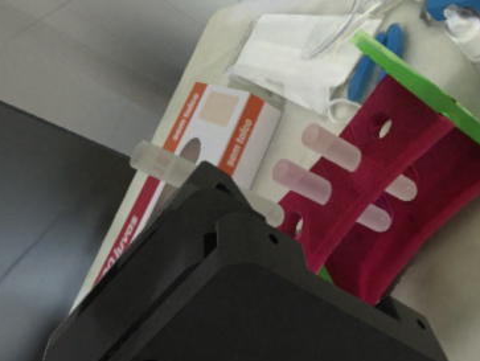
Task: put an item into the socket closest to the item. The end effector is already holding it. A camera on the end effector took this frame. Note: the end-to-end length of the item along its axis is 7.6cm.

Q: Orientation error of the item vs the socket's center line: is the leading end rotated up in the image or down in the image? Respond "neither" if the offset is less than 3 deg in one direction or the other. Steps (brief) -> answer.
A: Leading end at [280, 219]
50 mm back along its center line: [193, 178]
If it were straight, that would be at [193, 180]
The difference has a component of 1.7 px up in the image
At about 2.57 px/mm, that's 1.7 / 2.57 = 0.7 mm
Its tail end leans asin(0.7 / 50) = 1° that way, so its leading end points down in the image
Final answer: neither
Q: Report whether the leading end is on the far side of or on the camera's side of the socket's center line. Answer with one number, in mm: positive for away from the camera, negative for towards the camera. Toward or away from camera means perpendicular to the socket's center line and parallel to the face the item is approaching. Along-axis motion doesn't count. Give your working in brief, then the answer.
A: Leading end at [280, 219], socket at [291, 224]
Gap along the axis ≈ 10.0 mm
Pushed straight in, it lands at [296, 225]
Its miss has a component of 4.5 px towards the camera
Scale that way ≈ 1.43 px/mm
Offset = 4.5 / 1.43 = 3.1 mm
Final answer: -3.1
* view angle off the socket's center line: 49 deg
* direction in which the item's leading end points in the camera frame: [0.72, 0.49, 0.48]
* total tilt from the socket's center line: 1 deg
